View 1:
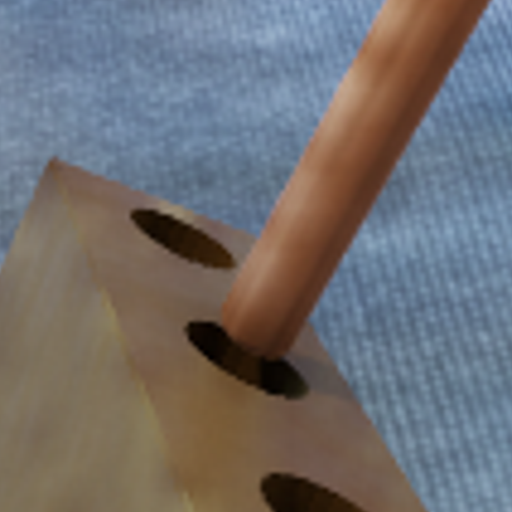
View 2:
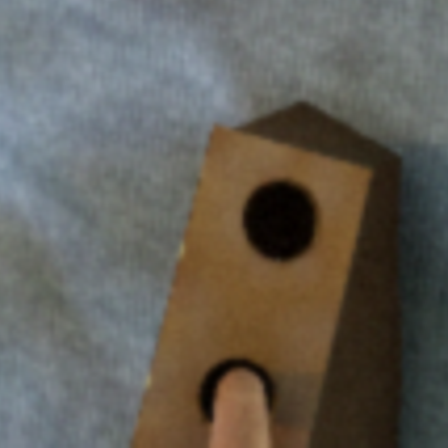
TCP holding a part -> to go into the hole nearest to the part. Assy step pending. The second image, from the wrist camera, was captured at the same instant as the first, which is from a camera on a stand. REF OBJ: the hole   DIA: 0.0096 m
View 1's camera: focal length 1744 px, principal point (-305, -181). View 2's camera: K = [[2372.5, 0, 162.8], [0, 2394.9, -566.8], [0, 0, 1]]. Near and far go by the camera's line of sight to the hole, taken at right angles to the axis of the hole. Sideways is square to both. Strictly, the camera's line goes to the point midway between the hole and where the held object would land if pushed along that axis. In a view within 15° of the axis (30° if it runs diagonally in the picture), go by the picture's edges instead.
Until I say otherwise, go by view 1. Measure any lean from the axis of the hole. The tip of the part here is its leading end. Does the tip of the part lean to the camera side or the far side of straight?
It leans to the far side, by 4.3°.
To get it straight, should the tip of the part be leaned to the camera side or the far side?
Lean it 4.3° to the camera side.
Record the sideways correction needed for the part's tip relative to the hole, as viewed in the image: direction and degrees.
Right, 2.7°
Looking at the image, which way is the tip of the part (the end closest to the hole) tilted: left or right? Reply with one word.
left
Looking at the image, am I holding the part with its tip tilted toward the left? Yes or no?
Yes
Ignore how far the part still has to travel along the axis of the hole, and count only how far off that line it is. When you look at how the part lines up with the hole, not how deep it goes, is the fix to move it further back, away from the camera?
No
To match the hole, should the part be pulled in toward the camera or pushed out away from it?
Pulled in
